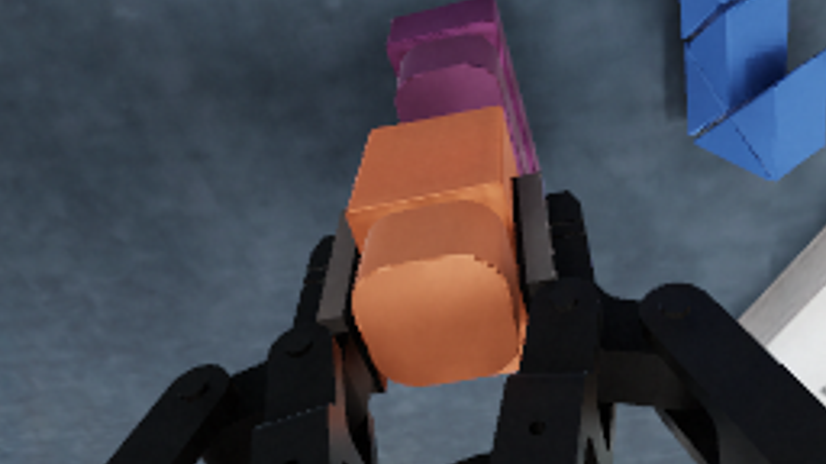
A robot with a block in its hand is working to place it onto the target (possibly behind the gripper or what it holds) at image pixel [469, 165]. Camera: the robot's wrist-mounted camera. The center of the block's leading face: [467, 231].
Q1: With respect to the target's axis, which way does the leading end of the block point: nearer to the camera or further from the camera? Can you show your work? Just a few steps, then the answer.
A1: If it were straight, the block would be seen about 37° from end-on
It's seen about 32° from end-on
Its tail end leans 37 - 32 = 5° nearer to the camera, so its leading end points further from the camera
So: Further
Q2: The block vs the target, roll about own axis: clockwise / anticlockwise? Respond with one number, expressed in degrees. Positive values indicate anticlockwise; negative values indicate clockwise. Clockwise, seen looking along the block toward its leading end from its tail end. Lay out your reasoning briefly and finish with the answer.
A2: Across its leading end, its midline runs from [406, 243] to [529, 220]
Matched to the target, that would run from [407, 245] to [529, 218]
So it's rolled about 2° clockwise
So: -2
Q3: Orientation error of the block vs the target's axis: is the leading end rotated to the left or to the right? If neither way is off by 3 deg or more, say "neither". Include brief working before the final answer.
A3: Leading end at [467, 231]
50 mm back along its center line: [461, 367]
If it were straight, that would be at [465, 383]
The difference has a component of 4.5 px to the left
At about 5.07 px/mm, that's 4.5 / 5.07 = 0.9 mm
Its tail end leans asin(0.9 / 50) = 1° that way, so its leading end points to the right
So: neither
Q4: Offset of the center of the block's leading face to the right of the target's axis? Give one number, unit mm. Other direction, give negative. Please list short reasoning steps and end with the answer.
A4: Leading end at [467, 231], target at [469, 165]
Gap along the axis ≈ 30.8 mm
Pushed straight on, it lands at [468, 164]
Its miss has a component of 0.9 px to the left
Scale that way ≈ 3.61 px/mm
Offset = 0.9 / 3.61 = 0.2 mm
So: -0.2
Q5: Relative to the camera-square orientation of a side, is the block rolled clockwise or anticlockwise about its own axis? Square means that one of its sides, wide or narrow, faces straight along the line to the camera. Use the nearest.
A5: Anticlockwise
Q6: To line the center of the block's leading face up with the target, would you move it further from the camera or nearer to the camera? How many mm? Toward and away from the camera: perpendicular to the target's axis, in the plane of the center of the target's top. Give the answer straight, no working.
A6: Further, 0.3 mm
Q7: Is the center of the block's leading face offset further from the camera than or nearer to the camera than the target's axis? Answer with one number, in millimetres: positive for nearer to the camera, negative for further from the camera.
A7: 0.3
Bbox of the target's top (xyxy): [384, 55, 543, 258]
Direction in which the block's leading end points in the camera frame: [-0.01, -0.53, 0.85]
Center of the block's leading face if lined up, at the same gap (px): [468, 233]
